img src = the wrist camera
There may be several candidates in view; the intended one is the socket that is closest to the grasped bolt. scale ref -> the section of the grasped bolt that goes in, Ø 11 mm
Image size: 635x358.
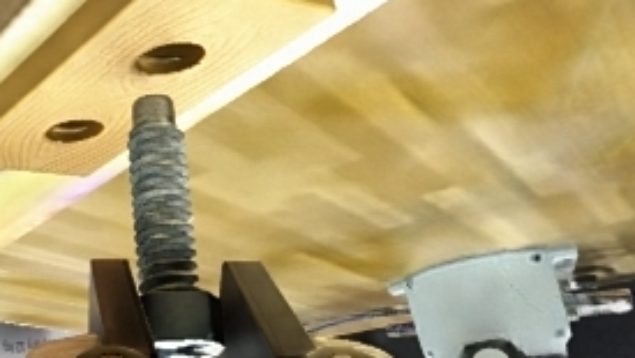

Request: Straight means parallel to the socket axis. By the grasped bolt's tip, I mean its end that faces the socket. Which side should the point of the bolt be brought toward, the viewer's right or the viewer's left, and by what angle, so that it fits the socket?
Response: The viewer's left, 3°
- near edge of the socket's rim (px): [168, 44]
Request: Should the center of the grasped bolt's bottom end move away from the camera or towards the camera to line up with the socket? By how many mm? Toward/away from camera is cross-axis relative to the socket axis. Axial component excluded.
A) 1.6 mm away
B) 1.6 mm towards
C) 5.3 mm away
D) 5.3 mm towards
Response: D
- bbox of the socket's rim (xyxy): [136, 42, 206, 75]
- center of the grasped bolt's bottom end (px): [152, 101]
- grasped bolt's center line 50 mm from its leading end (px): [174, 347]
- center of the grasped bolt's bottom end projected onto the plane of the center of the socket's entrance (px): [148, 75]
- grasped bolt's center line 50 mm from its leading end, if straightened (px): [191, 348]
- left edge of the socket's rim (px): [136, 66]
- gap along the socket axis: 5.9 mm
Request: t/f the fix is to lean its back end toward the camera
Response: false
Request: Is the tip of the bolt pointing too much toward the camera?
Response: No
